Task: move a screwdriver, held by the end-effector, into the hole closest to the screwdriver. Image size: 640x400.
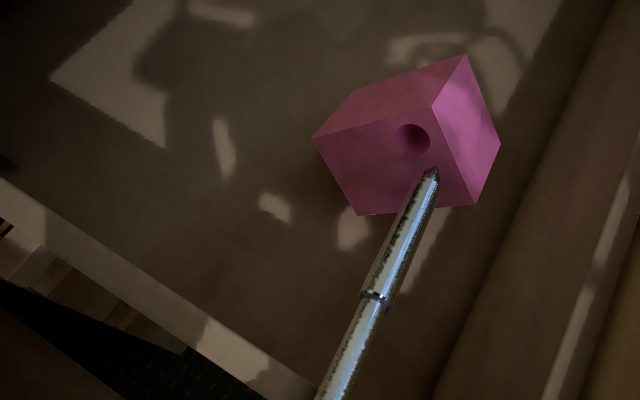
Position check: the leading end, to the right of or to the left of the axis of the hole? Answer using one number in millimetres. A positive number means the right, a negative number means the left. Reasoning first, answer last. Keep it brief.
Leading end at (436, 166), hole at (412, 139)
Gap along the axis ≈ 3.9 mm
Pushed straight in, it lands at (440, 159)
Its miss has a component of 34.0 px to the right
Scale that way ≈ 2.94 px/mm
Offset = 34.0 / 2.94 = 11.6 mm
Answer: +11.6
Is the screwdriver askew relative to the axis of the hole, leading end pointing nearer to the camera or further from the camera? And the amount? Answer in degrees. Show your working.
Leading end at (436, 166)
50 mm back along its center line: (384, 280)
If it were straight, that would be at (378, 273)
The difference has a component of 2.8 px further from the camera
At about 2.1 px/mm, that's 2.8 / 2.1 = 1.3 mm
Its tail end leans asin(1.3 / 50) = 1° that way, so its leading end points nearer to the camera
Answer: 1° nearer
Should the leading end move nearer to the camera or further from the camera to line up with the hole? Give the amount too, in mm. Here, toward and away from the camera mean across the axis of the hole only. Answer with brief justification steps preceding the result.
Leading end at (436, 166), hole at (412, 139)
Gap along the axis ≈ 3.9 mm
Pushed straight in, it lands at (440, 159)
Its miss has a component of 4.2 px further from the camera
Scale that way ≈ 2.3 px/mm
Offset = 4.2 / 2.3 = 1.8 mm
Answer: 1.8 mm nearer
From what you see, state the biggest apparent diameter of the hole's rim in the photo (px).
37
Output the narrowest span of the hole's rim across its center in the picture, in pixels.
29
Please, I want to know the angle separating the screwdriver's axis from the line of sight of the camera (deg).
42
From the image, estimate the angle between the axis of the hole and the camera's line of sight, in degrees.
39
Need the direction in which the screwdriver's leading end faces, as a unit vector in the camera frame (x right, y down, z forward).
[0.44, -0.66, 0.60]
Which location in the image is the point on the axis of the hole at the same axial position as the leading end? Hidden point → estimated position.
(408, 146)
